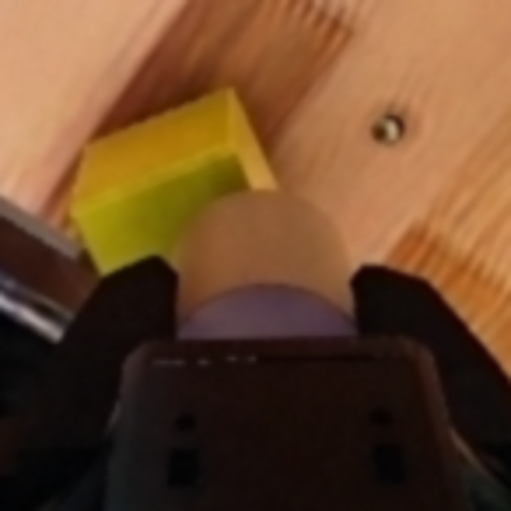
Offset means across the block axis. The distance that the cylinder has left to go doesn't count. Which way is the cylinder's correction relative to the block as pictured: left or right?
Left
